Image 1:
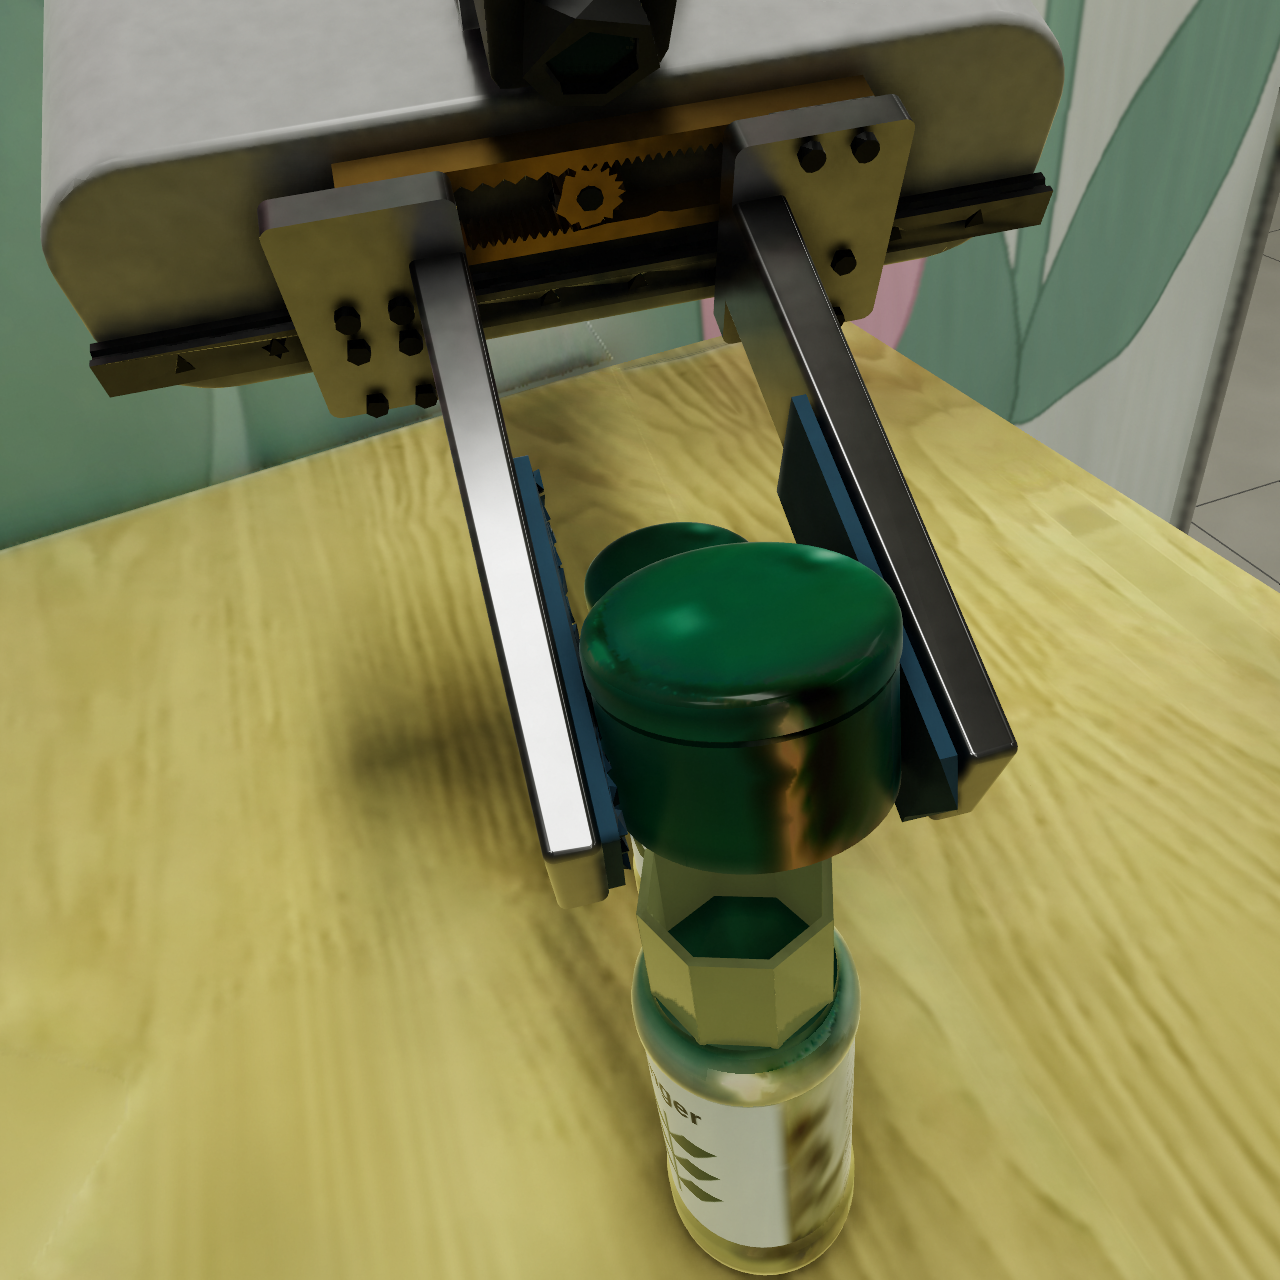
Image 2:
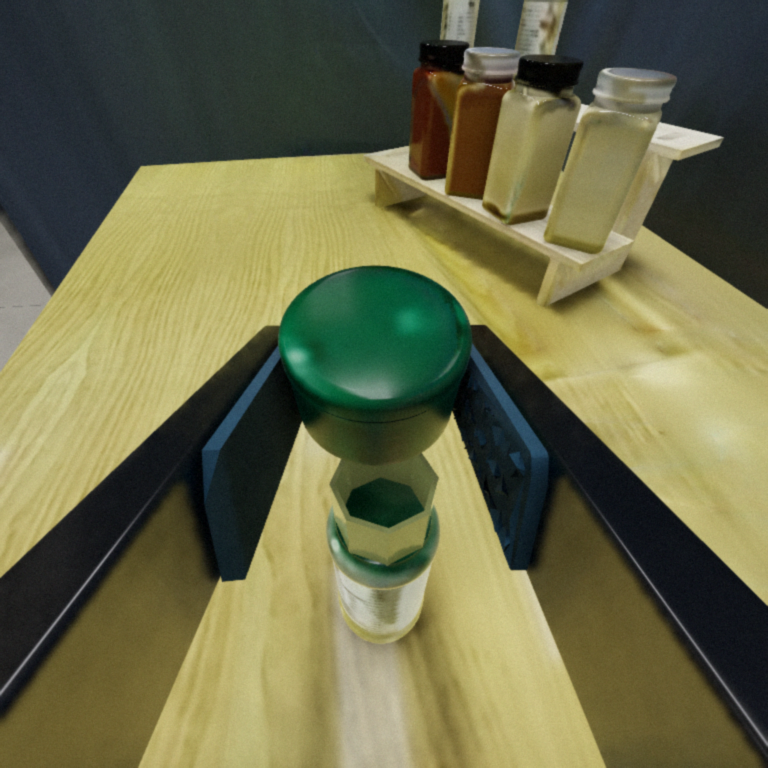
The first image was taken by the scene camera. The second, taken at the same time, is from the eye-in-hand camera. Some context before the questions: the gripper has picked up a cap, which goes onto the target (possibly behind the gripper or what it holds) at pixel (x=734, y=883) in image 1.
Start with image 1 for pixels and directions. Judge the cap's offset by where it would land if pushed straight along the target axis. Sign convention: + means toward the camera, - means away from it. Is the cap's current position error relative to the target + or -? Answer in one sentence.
The error is +.
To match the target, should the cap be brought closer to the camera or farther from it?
Farther
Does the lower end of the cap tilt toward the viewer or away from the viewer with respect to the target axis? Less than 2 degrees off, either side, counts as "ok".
Toward
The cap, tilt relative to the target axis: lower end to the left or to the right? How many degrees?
Right, 2 degrees
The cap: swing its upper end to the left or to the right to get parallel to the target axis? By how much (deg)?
Right, 2 degrees
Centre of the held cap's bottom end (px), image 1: [753, 775]
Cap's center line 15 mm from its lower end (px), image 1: [742, 671]
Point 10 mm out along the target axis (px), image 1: [730, 837]
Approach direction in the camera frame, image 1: [0.11, 0.76, 0.64]
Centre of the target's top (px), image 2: [384, 480]
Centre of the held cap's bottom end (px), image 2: [375, 395]
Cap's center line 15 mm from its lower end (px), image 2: [375, 352]
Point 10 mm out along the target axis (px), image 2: [385, 458]
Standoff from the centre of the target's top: 27 mm
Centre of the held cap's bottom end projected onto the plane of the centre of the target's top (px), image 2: [376, 463]
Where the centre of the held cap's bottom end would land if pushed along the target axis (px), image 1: [762, 910]
